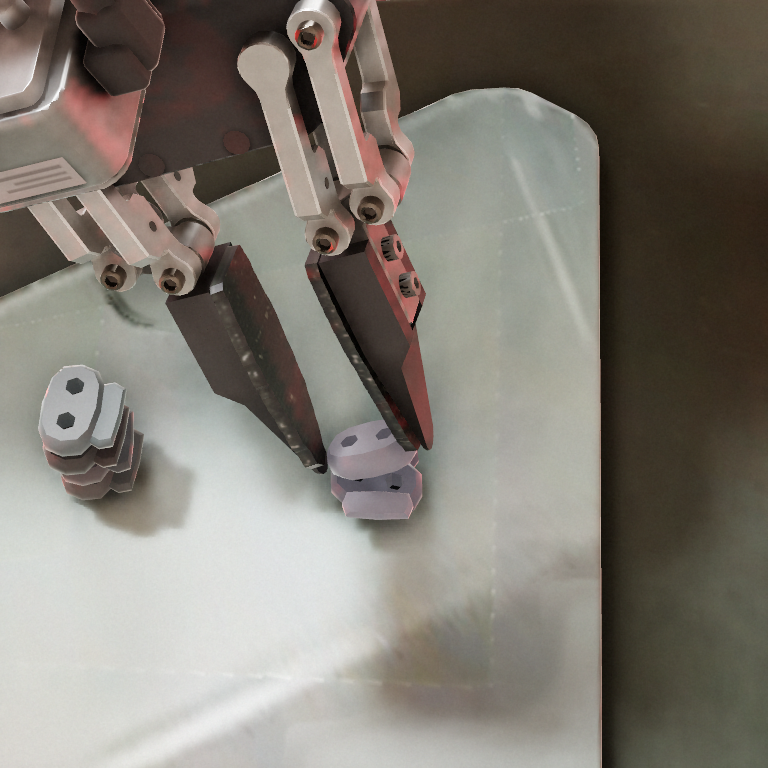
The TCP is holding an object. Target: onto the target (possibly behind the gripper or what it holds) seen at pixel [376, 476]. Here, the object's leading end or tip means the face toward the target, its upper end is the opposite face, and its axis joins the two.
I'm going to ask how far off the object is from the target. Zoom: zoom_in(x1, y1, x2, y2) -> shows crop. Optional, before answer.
zoom_in(260, 390, 430, 560)
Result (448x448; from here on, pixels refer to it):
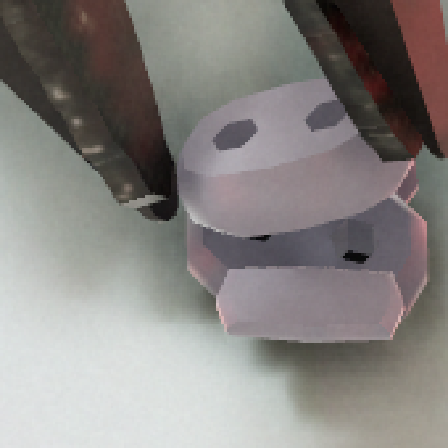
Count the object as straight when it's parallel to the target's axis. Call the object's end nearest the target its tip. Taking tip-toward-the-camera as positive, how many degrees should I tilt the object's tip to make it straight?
-30.0 degrees
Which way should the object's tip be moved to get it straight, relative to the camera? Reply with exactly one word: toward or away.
away
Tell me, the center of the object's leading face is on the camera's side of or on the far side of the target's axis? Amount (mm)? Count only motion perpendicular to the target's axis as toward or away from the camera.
Far side, 0.3 mm
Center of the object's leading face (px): [313, 186]
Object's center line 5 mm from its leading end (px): [291, 143]
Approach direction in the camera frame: [0.01, 0.45, 0.89]
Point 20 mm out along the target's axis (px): [302, 133]
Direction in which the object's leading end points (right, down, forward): [0.39, 0.77, 0.51]
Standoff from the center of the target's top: 8.4 mm
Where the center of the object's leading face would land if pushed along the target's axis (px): [314, 226]
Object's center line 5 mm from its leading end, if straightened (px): [312, 162]
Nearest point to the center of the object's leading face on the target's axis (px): [304, 189]
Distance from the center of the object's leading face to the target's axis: 0.8 mm
